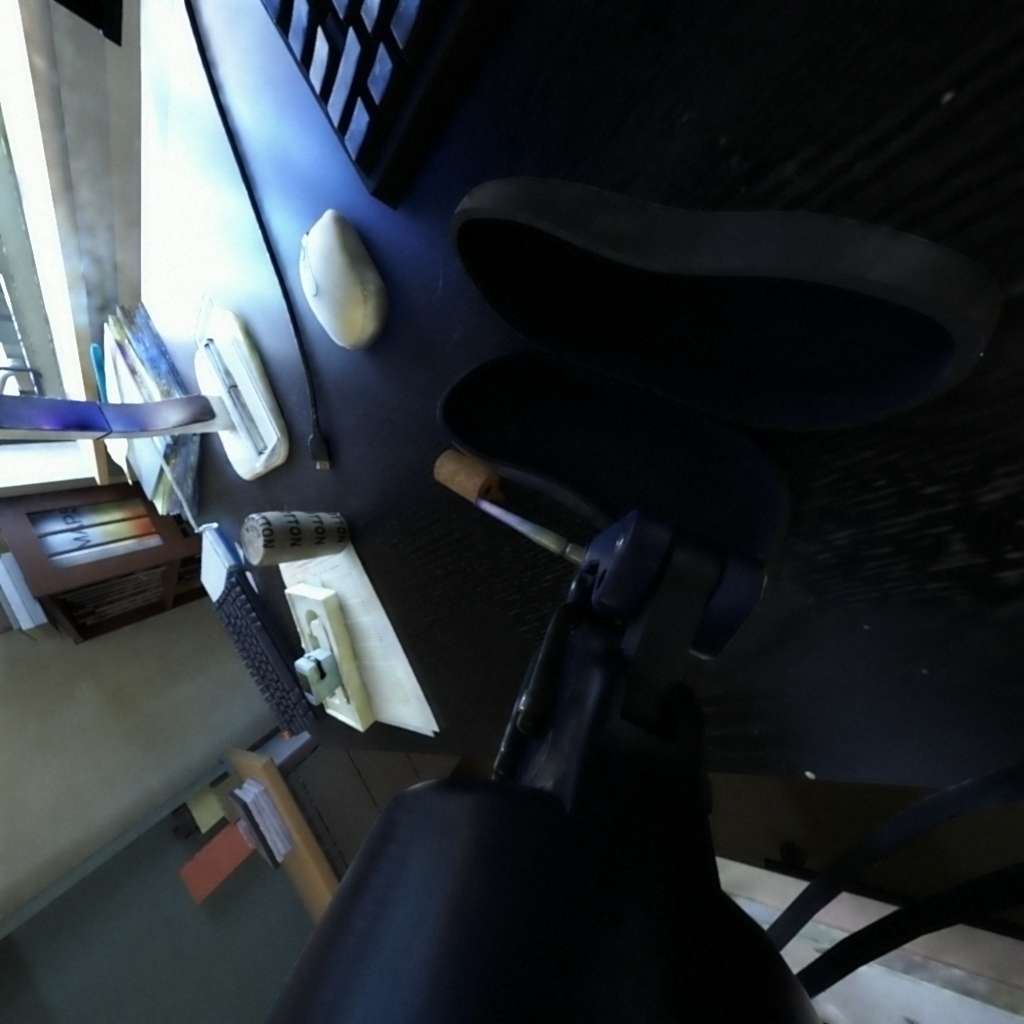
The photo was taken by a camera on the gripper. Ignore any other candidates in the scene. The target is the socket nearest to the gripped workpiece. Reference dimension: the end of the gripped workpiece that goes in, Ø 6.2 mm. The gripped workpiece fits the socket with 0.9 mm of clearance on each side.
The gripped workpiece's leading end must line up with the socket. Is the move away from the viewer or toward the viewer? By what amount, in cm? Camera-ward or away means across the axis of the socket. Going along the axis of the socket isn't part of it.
away, 0.75 cm

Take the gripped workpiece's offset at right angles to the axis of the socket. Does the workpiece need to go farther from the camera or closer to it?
Farther from the camera, by 7.5 mm.

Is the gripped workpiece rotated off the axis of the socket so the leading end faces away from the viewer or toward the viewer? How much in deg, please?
toward, 3.0 deg

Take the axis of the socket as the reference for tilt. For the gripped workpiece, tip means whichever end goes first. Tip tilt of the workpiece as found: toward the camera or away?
As found, the tip is tilted 3.0° toward the camera.

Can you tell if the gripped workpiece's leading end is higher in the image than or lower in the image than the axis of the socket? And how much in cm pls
lower, 0.95 cm

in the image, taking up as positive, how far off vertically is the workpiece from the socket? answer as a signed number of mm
-9.5 mm

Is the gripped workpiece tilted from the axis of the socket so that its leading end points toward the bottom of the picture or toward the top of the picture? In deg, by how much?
down, 3.2 deg

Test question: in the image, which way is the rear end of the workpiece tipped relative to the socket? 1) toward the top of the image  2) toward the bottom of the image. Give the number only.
1

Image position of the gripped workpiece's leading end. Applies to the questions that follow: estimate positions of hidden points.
(477, 501)

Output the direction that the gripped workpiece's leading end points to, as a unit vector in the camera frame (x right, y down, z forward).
[-0.84, -0.44, 0.31]

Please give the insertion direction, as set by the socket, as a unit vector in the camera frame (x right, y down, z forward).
[-0.80, -0.48, 0.36]

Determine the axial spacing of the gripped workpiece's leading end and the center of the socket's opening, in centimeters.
0.12 cm

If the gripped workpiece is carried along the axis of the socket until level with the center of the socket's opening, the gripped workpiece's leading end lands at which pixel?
(475, 500)
